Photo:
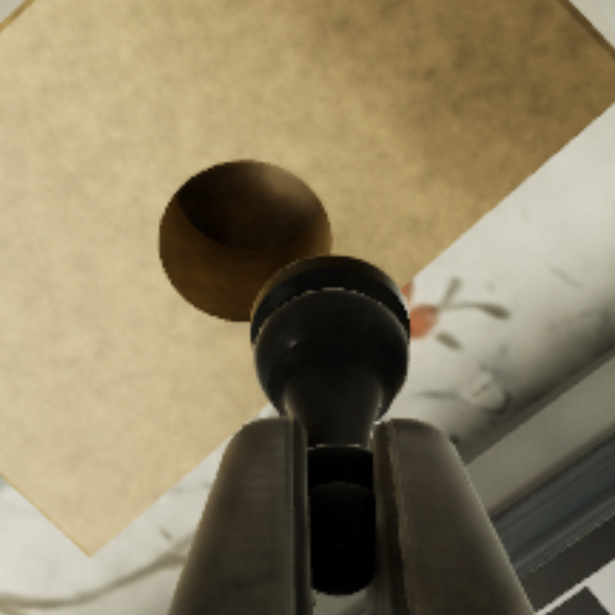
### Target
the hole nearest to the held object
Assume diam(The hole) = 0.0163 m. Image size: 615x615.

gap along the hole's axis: 22.4 mm
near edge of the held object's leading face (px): (333, 251)
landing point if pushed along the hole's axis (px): (326, 190)

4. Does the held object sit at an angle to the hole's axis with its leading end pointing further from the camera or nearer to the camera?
nearer

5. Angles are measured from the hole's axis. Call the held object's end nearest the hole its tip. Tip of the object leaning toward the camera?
Yes
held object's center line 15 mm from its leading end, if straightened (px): (333, 435)
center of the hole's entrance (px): (245, 242)

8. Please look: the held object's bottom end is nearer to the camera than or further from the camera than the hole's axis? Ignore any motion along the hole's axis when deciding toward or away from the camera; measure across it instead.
nearer

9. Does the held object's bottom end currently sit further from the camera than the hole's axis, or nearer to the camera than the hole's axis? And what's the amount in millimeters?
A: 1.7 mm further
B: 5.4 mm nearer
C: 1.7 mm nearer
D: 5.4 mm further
B
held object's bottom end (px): (330, 317)
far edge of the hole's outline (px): (243, 322)
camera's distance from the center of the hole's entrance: 13.9 cm
